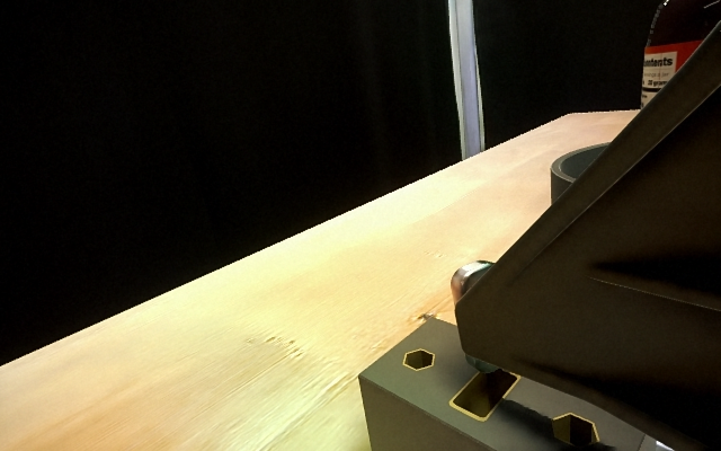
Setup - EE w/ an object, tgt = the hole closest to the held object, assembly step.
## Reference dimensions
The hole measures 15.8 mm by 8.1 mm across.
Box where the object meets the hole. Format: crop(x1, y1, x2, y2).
crop(420, 240, 630, 450)
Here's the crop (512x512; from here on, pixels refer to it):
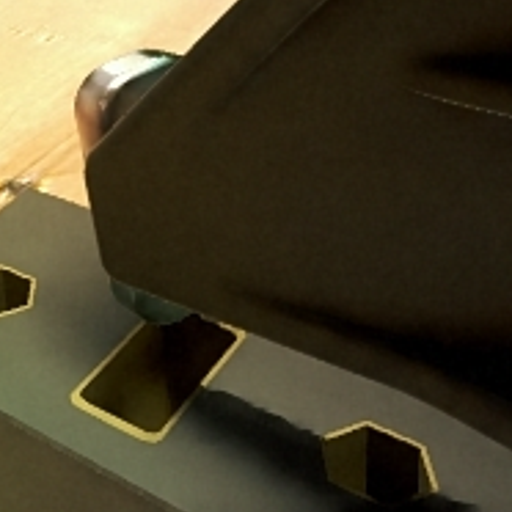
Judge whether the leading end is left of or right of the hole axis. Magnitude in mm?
right, 2 mm
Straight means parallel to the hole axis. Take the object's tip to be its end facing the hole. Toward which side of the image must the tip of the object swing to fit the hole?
Left
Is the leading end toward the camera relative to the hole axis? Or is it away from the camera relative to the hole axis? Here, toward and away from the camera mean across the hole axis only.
away
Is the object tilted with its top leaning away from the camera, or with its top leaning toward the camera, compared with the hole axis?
away
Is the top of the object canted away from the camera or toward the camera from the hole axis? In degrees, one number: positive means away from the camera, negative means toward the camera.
+5.0
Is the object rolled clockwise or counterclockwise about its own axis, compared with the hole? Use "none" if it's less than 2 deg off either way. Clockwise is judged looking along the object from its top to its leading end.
clockwise
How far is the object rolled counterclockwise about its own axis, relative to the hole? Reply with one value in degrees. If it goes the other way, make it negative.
-19.0
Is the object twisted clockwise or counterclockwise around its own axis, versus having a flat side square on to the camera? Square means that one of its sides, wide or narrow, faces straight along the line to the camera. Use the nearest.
counterclockwise
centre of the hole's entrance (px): (160, 364)
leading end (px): (179, 305)
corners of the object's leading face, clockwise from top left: (121, 318), (203, 274), (237, 292), (153, 338)
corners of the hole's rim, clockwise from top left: (164, 303), (241, 334), (155, 437), (75, 396)
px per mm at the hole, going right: 11.2
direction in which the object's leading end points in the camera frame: [0.24, 0.95, 0.21]
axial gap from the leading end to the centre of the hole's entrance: 2 mm
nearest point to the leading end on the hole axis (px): (158, 346)
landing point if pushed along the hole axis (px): (180, 323)
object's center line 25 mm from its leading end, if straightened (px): (167, 73)
